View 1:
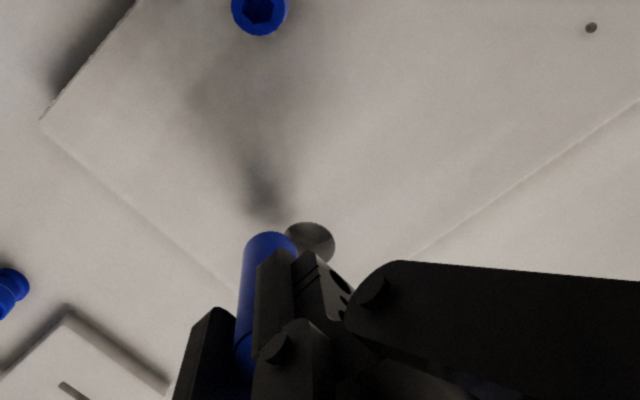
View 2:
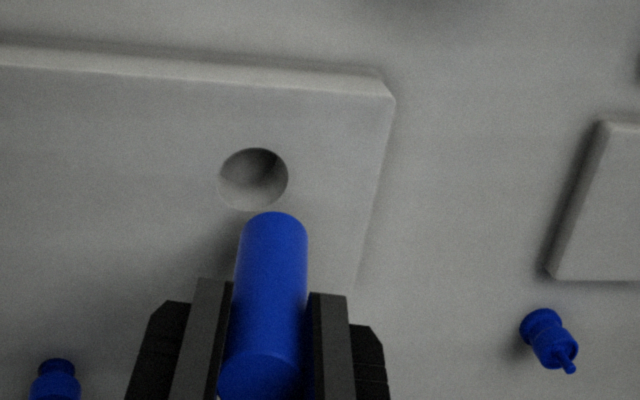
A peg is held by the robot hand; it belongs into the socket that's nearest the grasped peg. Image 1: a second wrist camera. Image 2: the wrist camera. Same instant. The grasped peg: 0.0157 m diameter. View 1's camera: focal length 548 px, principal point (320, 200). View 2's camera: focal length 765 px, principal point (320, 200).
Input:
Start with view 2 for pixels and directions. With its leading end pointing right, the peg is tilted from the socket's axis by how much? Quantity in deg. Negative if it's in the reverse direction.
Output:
12

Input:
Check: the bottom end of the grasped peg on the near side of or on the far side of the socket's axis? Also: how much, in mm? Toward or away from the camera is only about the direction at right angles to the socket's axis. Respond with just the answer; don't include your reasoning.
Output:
Far side, 10 mm

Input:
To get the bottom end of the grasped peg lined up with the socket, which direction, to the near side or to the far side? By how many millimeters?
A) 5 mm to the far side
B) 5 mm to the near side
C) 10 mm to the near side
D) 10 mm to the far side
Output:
C
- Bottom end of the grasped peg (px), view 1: (270, 255)
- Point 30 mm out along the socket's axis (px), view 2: (274, 251)
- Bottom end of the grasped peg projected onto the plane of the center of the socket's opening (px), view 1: (276, 234)
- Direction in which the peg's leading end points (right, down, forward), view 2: [0.00, -0.48, 0.88]

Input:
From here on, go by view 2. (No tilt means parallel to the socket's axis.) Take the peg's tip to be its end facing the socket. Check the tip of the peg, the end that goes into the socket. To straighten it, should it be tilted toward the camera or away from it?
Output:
Toward the camera

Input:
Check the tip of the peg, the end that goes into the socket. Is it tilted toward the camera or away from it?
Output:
Away from it
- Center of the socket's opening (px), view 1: (307, 245)
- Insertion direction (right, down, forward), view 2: [-0.22, -0.50, 0.84]
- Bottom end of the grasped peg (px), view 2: (274, 240)

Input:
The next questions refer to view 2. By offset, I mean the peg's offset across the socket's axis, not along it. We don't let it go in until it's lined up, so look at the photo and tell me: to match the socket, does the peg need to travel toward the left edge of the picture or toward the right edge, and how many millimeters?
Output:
Toward the left edge, 1 mm

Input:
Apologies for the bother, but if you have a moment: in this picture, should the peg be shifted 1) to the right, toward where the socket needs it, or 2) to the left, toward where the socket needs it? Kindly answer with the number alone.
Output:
2
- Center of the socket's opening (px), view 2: (252, 180)
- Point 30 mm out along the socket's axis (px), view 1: (296, 308)
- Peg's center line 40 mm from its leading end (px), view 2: (263, 353)
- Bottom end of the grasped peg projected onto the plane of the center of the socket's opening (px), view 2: (266, 214)

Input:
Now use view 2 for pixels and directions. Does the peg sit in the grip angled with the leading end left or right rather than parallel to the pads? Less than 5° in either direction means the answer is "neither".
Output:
neither
